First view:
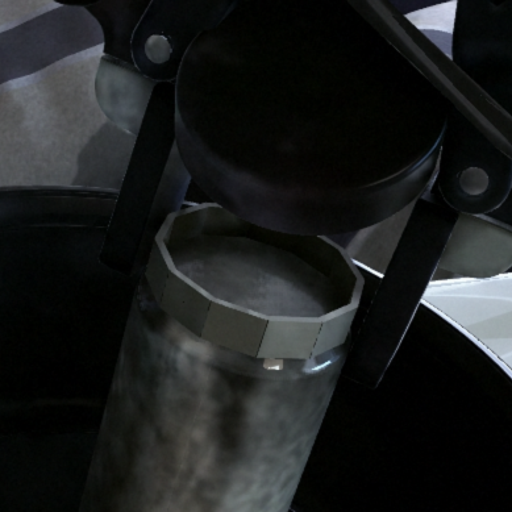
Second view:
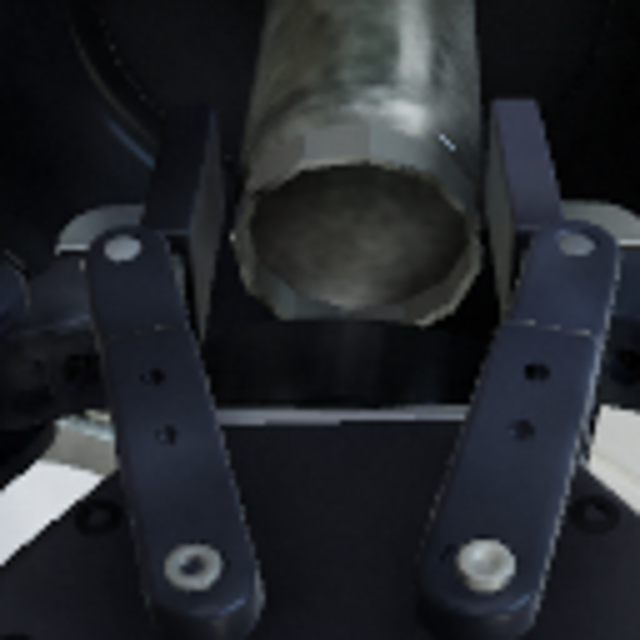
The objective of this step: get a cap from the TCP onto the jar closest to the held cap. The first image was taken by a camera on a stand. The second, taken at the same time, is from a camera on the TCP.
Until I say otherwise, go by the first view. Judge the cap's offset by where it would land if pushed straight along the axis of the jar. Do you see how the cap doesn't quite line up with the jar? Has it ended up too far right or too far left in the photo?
It's ended up too far right.
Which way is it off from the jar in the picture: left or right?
Right
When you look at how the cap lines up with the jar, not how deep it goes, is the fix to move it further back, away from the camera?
No
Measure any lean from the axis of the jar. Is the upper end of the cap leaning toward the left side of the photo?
Yes
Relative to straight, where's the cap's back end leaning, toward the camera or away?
It's leaning toward the camera.
